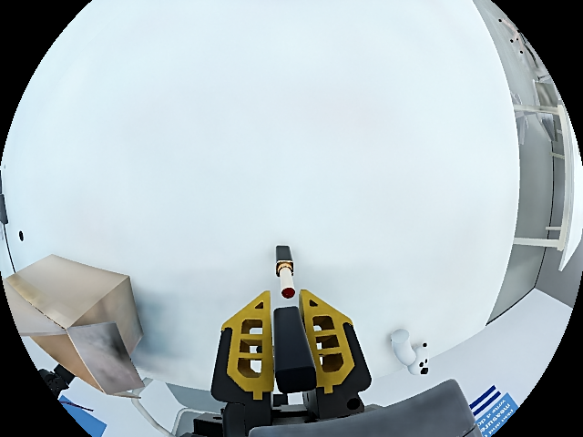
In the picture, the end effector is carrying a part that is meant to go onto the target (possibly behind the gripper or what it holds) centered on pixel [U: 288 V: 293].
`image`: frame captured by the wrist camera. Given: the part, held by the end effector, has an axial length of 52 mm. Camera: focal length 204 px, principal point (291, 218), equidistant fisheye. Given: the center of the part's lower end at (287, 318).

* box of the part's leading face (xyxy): [272, 305, 301, 329]
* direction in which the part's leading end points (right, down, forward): [-0.08, -0.01, 1.00]
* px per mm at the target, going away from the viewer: 1.2
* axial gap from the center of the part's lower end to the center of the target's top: 23.4 mm
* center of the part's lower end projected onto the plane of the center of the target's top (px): (284, 297)
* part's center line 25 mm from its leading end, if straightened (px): (290, 348)

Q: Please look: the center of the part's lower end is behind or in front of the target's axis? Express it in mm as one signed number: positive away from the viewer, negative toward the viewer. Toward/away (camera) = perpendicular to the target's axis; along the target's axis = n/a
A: 3.0

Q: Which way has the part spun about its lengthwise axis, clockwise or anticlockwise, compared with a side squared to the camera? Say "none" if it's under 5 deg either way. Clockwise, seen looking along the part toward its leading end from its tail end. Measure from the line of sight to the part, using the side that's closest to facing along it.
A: none

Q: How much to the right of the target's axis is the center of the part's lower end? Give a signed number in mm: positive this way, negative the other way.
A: -2.7

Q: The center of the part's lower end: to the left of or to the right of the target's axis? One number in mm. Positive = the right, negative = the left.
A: -2.7

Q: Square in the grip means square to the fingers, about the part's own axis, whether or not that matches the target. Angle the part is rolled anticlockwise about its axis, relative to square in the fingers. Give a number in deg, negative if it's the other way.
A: 6

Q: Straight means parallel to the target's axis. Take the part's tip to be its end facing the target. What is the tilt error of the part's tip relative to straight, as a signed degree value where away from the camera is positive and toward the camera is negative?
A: +10°

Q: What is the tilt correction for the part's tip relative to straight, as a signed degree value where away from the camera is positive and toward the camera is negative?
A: -10°
